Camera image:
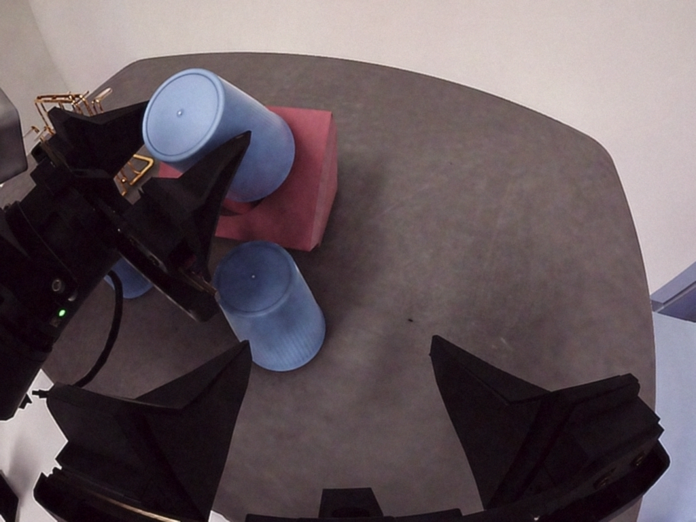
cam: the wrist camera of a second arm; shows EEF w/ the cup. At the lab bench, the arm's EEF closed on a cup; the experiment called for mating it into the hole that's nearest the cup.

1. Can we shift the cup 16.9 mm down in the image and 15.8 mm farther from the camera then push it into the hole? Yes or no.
No. Tilt the cup's tail end 5° down in the image and 3° closer to the camera, pivoting on its leading end. Then make that move, and guide it straight in.
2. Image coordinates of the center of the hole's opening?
(230, 169)
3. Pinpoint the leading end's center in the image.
(248, 154)
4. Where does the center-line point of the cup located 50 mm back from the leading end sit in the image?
(223, 138)
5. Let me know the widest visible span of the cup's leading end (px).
97 px
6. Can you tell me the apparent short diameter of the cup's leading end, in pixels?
84 px
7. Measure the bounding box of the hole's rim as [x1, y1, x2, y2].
[190, 122, 275, 216]
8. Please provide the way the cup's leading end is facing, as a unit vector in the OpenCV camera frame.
[0.06, -0.10, 0.99]
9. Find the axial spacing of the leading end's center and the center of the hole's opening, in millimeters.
6.5 mm
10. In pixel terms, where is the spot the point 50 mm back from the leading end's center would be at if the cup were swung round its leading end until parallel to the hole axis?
(223, 145)
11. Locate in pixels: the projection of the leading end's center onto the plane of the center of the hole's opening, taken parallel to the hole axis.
(250, 155)
